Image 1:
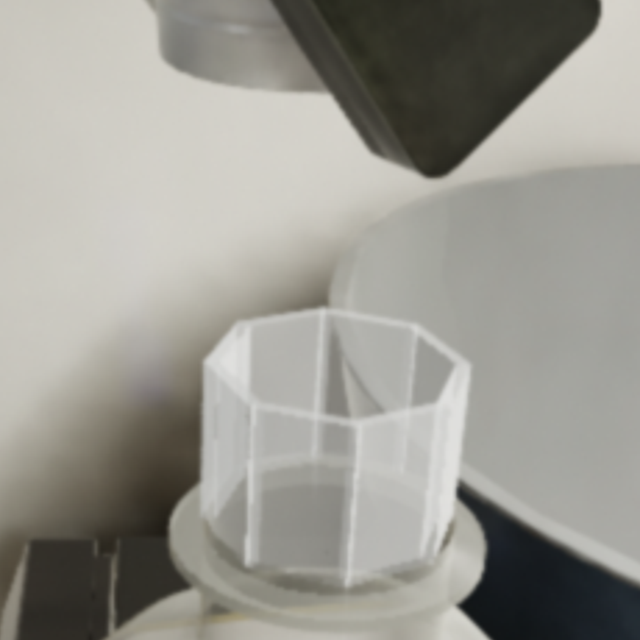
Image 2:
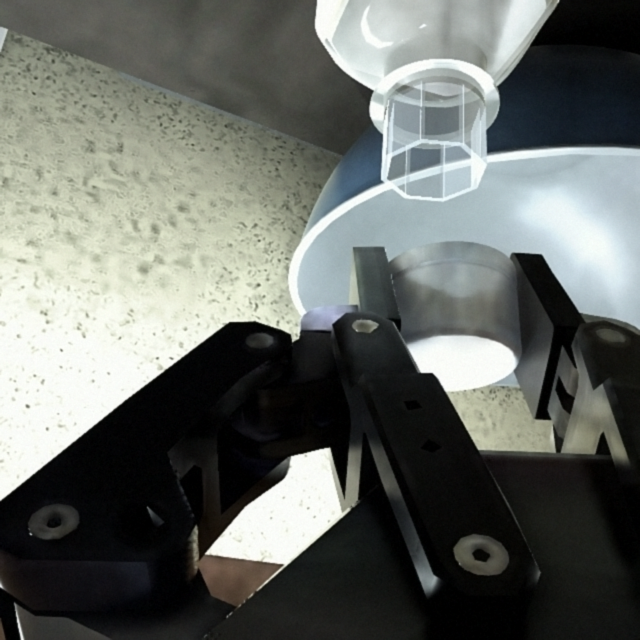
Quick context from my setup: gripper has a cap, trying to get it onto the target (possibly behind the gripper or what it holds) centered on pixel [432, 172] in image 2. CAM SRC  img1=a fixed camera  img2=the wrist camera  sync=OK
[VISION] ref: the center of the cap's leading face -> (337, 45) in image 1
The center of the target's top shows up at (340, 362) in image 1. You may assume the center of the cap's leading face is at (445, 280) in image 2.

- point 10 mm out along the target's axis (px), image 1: (348, 268)
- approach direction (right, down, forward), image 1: [-0.11, 0.86, 0.50]
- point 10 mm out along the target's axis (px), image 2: (431, 206)
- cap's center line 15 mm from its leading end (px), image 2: (449, 337)
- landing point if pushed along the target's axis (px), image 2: (446, 172)
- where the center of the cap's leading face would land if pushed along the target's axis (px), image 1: (316, 349)
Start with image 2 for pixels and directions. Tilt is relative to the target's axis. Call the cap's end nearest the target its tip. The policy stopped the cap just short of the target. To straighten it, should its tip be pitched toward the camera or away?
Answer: Its tip should be pitched toward the camera.
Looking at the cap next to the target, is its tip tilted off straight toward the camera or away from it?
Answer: Its tip is tilted off away from the camera.
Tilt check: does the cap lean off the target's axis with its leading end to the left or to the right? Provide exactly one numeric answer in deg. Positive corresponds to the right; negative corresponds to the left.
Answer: -3.7
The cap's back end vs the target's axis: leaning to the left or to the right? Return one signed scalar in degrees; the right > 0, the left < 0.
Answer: 3.7
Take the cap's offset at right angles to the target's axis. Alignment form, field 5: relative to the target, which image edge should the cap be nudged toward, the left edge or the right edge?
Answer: Left edge
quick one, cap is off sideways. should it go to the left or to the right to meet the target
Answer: to the left
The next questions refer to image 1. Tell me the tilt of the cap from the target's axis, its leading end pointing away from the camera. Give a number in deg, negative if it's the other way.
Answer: 0.8
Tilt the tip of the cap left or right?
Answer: Left
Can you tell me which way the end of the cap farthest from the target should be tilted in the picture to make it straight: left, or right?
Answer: Right
